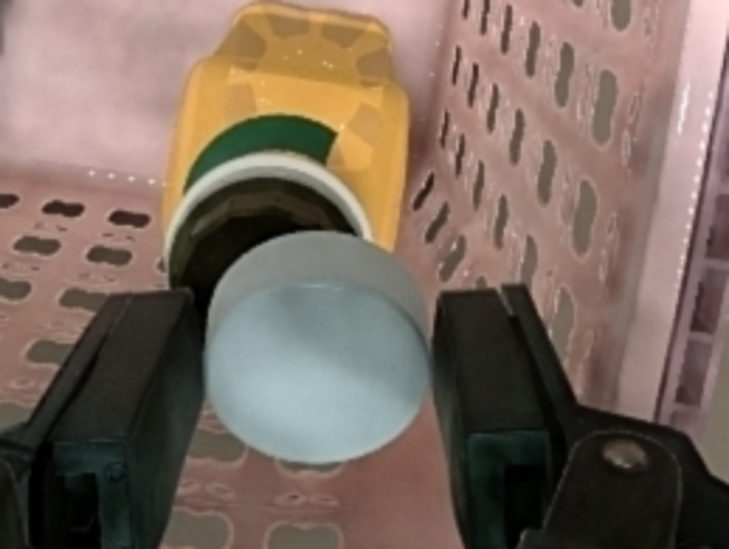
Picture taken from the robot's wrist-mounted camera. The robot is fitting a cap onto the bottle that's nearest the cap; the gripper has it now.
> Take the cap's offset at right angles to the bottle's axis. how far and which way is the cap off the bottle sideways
11 mm right

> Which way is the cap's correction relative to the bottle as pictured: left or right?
Left

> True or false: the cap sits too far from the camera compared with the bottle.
True

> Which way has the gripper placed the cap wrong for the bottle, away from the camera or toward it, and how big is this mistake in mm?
Away from the camera, 1 mm.

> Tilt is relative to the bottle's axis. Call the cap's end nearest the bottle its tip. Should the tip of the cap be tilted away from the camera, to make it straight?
Yes

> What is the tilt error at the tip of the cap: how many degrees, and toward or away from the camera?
13° toward the camera

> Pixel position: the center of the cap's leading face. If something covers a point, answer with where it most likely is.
(319, 323)

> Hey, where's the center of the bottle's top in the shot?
(262, 293)

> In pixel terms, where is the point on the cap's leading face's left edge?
(209, 311)

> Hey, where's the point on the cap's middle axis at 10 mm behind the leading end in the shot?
(317, 365)

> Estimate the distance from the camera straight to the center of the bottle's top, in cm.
17.9 cm

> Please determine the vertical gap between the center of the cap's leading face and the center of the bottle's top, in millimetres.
6 mm

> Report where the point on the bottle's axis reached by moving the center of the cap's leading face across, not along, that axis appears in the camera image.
(258, 308)

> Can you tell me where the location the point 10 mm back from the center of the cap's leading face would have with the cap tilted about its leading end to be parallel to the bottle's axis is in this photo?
(316, 353)

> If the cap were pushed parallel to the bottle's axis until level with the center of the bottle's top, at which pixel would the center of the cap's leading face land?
(320, 307)
